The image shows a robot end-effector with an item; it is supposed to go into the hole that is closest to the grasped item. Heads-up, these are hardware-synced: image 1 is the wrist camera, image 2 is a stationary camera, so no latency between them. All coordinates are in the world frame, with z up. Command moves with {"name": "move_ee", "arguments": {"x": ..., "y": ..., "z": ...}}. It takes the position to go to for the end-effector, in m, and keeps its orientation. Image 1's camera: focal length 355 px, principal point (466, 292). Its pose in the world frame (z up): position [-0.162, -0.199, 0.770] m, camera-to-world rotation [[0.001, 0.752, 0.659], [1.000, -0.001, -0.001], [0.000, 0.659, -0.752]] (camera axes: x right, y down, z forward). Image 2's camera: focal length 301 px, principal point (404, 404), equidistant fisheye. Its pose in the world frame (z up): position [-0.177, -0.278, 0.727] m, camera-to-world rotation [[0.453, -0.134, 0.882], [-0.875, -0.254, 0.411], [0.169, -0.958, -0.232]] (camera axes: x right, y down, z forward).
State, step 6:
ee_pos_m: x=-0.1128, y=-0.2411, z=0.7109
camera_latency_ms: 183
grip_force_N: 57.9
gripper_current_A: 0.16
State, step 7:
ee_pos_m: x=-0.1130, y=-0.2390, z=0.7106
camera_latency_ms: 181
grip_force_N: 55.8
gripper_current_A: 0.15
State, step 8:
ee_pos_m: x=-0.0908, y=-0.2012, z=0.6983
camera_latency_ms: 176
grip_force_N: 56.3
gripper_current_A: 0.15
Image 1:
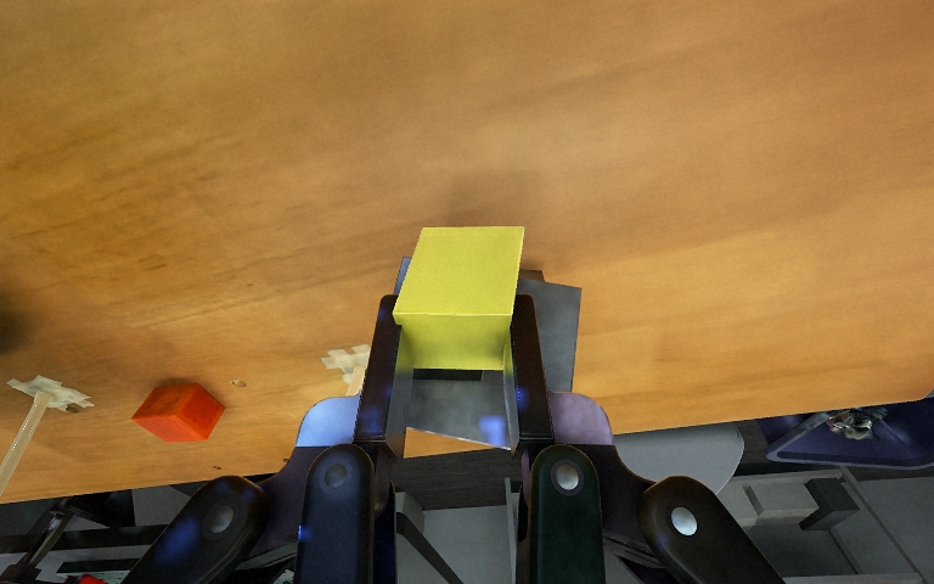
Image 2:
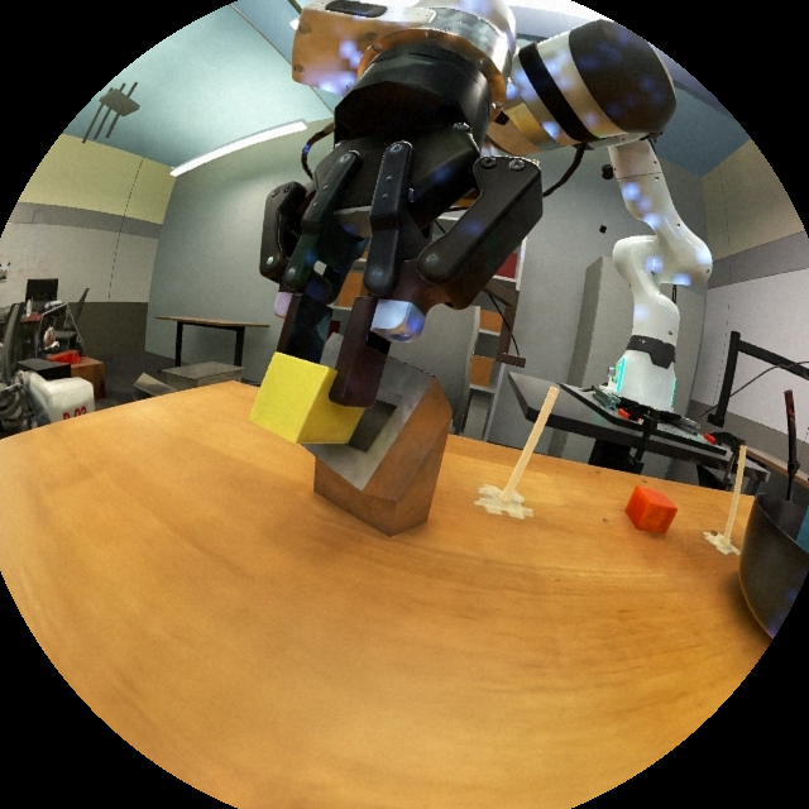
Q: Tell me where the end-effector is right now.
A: x=-0.0908, y=-0.2012, z=0.6983
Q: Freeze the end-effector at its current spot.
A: {"name": "move_ee", "arguments": {"x": -0.0908, "y": -0.2012, "z": 0.6983}}
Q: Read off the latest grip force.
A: 56.3 N
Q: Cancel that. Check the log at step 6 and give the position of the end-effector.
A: x=-0.1128, y=-0.2411, z=0.7109
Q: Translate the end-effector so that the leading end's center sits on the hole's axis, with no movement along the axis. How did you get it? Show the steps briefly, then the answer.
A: Now at x=-0.0908, y=-0.2012, z=0.6983
Move by x=0.0004, y=-0.0068, z=0.0006
x: -0.0908 + 0.0004 = -0.0904
y: -0.2012 - 0.0068 = -0.2080
z: 0.6983 + 0.0006 = 0.6989
Answer: {"name": "move_ee", "arguments": {"x": -0.0904, "y": -0.2080, "z": 0.6989}}
